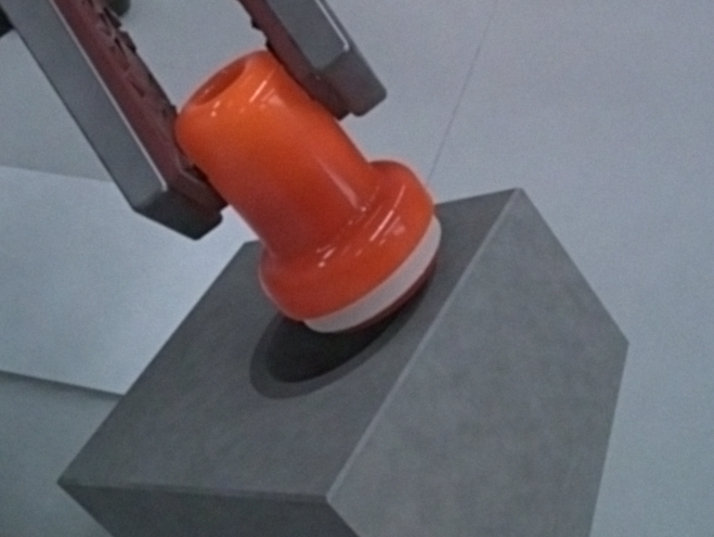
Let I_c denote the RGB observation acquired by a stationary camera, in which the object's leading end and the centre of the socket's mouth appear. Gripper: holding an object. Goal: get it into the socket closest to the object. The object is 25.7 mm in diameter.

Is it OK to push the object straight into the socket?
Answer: Not yet. Move the object 7.1 mm left and 5.9 mm away from the camera. Then push it straight in.
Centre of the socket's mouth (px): [340, 312]
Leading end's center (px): [378, 279]
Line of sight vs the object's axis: 64°
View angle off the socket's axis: 64°
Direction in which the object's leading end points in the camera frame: [0.57, 0.71, 0.41]
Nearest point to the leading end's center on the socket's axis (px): [328, 298]
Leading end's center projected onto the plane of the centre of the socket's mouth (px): [390, 295]
